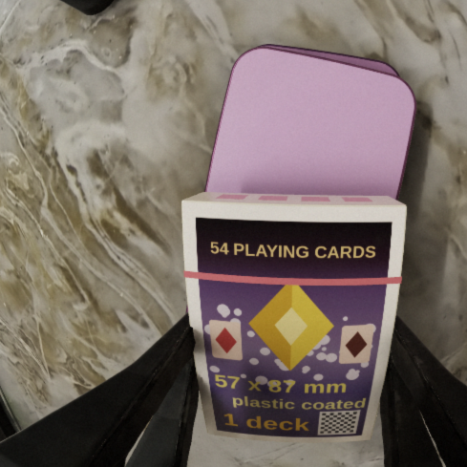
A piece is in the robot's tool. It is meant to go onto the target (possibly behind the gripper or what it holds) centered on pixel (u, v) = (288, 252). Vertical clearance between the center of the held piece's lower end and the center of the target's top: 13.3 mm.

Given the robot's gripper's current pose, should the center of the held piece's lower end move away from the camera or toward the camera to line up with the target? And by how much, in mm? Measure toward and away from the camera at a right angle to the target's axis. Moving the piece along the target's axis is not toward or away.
Toward, 21 mm
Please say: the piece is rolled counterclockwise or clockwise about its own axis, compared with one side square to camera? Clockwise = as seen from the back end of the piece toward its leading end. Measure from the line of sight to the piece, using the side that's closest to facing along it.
Counterclockwise
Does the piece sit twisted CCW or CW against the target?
It sits twisted 11.4° CCW.
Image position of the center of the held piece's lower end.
(292, 321)
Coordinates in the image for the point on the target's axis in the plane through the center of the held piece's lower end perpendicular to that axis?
(285, 264)
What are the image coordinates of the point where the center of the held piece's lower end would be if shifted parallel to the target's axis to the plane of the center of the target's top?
(293, 304)
